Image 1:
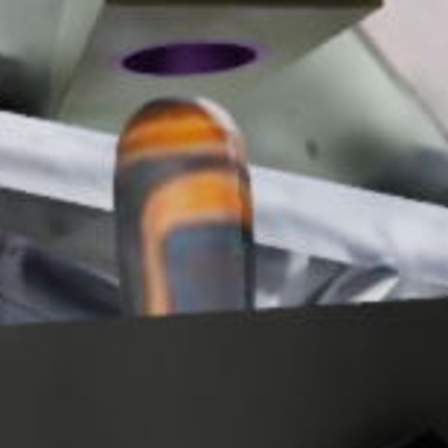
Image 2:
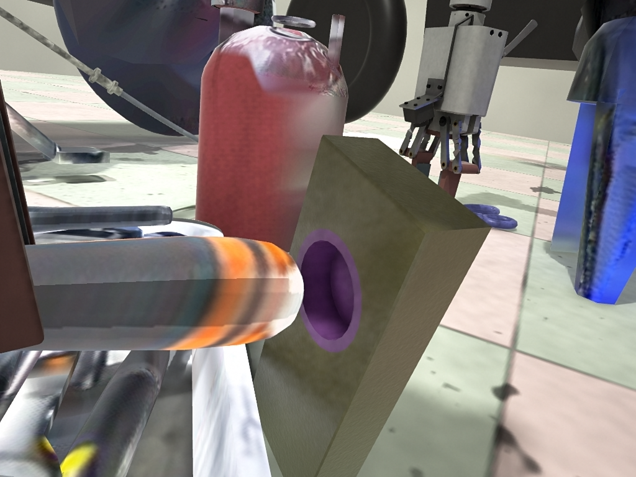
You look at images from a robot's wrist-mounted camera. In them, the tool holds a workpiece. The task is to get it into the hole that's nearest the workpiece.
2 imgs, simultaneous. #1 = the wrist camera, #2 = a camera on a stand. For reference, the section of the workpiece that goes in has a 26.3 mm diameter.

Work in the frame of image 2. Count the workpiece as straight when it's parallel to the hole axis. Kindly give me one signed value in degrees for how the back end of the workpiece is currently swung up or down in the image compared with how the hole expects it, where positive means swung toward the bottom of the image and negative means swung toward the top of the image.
-5.0°
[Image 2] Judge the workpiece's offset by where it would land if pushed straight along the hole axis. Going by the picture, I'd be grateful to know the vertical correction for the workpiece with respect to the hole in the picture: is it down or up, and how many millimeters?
Down, 1.5 mm
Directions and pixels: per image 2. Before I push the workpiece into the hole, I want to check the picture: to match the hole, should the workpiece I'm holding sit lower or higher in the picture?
lower
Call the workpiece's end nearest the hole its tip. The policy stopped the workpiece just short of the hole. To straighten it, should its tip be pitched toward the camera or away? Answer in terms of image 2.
Its tip should be pitched toward the camera.
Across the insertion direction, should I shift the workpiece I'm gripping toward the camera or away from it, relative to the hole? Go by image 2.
I should shift it toward the camera.
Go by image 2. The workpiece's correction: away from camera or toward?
Toward the camera.
